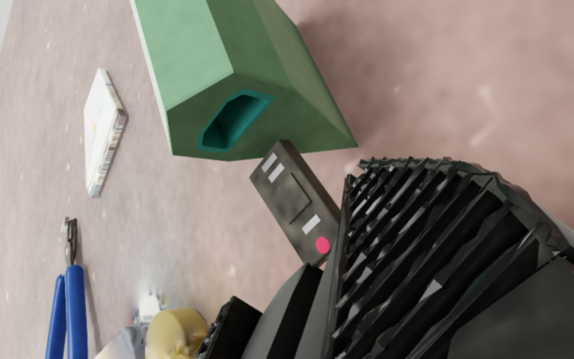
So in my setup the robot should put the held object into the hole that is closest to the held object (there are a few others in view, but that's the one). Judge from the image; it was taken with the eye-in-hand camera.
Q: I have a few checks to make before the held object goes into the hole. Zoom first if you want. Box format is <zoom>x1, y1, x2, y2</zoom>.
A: <zoom>140, 70, 370, 300</zoom>
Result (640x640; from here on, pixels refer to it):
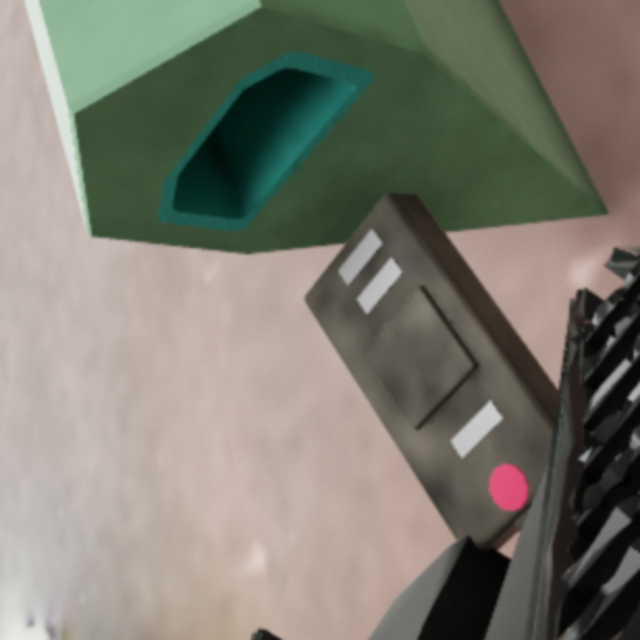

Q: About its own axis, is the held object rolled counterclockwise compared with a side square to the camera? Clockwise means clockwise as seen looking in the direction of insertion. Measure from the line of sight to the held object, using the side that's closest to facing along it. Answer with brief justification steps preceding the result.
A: Across its leading end, its midline runs from [315, 297] to [401, 189]
Square to the camera, that would run from [290, 290] to [422, 200]
So it's rolled about 34° counterclockwise
Answer: yes

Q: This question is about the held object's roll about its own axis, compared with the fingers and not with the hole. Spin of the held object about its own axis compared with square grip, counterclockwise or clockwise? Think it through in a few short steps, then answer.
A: Across its leading end, its midline runs from [315, 297] to [401, 189]
Square in the fingers, that would run from [316, 297] to [399, 189]
So it's rolled about 2° clockwise
Answer: clockwise

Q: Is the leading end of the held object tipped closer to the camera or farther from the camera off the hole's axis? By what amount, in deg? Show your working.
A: If it were straight, the held object would be seen about 60° from end-on
It's seen about 63° from end-on
Its rear end leans 63 - 60 = 3° farther from the camera, so its leading end points closer to the camera
Answer: closer, 3 degrees

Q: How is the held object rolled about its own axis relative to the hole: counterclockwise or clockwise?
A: clockwise

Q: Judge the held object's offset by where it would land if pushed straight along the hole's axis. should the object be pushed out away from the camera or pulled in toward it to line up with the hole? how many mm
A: pulled in toward the camera, 10.9 mm

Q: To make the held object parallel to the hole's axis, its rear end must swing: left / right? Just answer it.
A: left

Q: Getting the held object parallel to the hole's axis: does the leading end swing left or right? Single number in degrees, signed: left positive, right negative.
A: -11

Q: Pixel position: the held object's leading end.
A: [356, 245]

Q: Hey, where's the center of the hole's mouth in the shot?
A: [253, 147]

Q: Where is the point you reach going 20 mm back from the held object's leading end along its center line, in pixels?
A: [490, 443]

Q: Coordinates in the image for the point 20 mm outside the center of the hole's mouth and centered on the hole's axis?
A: [336, 378]

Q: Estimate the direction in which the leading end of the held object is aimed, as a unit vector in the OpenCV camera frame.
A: [-0.52, -0.76, 0.39]

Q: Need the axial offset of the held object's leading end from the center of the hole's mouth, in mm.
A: 4.7 mm

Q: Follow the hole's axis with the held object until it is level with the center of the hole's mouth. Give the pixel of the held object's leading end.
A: [338, 199]
